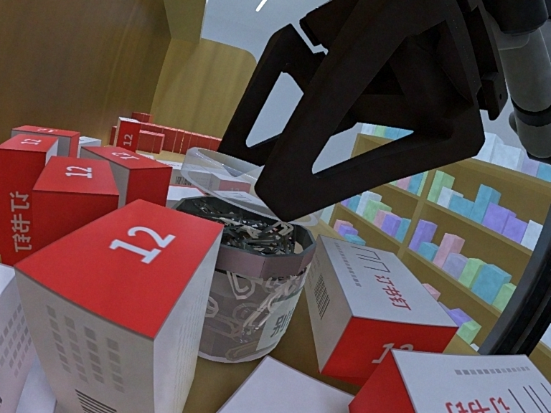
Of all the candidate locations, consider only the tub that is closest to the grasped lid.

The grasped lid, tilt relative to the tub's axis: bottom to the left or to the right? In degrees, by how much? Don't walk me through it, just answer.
6.2 deg left

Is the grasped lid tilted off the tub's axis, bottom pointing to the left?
yes

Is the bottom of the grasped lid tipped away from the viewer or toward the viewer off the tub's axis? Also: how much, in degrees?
3.2 deg toward

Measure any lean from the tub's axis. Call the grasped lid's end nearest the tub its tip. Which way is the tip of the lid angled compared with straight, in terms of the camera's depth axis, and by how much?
Toward the camera, 3.2°

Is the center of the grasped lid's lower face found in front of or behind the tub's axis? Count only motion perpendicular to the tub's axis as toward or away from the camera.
behind

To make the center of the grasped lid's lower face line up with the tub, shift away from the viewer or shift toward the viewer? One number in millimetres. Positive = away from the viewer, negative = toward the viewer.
-15

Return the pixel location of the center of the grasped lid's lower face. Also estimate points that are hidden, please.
(250, 193)

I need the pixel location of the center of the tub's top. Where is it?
(245, 220)

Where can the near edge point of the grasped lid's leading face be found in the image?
(246, 209)

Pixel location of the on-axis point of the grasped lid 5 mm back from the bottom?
(255, 181)

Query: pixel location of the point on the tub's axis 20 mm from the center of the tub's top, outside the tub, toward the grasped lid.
(261, 162)

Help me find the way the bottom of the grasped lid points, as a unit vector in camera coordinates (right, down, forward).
[-0.37, 0.91, 0.18]

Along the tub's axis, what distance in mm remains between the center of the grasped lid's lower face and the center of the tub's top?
6 mm

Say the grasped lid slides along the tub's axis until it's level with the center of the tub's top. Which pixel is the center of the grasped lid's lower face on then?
(246, 207)
